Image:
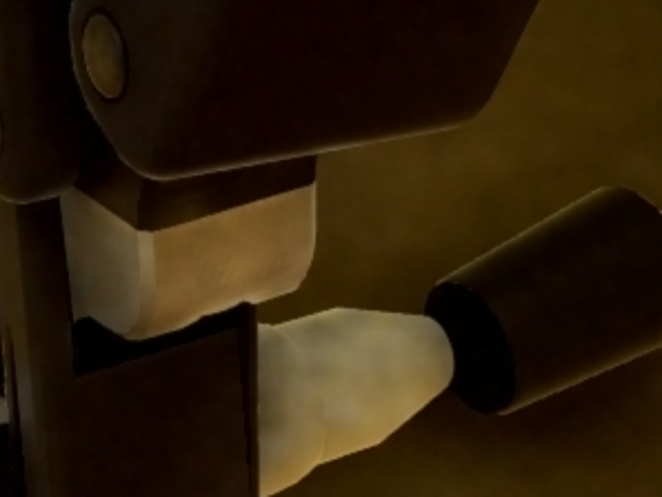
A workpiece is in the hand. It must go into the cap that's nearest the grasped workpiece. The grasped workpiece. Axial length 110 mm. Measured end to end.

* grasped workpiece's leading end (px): [429, 353]
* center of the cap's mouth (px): [470, 348]
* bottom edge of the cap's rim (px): [501, 412]
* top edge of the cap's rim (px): [439, 283]
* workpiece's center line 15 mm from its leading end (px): [312, 390]
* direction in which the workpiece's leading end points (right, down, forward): [0.82, -0.32, 0.47]
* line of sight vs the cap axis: 58.6 degrees
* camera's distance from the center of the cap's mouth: 17.9 cm
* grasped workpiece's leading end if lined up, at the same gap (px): [450, 358]
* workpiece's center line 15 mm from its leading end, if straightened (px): [313, 411]
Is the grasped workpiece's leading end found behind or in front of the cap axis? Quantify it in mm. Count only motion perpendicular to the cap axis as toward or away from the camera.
behind, 3.5 mm
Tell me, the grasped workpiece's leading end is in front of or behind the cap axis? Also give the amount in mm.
behind, 3.5 mm
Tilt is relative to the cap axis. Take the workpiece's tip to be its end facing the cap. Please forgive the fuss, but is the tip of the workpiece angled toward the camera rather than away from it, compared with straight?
No
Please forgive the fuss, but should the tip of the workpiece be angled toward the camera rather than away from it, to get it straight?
Yes
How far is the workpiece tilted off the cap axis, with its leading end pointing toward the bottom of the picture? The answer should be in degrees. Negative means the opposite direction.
+7.4
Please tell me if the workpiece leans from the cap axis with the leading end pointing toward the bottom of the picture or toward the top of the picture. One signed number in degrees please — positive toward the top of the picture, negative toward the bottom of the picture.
-7.4
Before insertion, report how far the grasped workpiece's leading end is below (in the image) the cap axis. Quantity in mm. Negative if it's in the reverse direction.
-1.4
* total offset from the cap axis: 3.7 mm
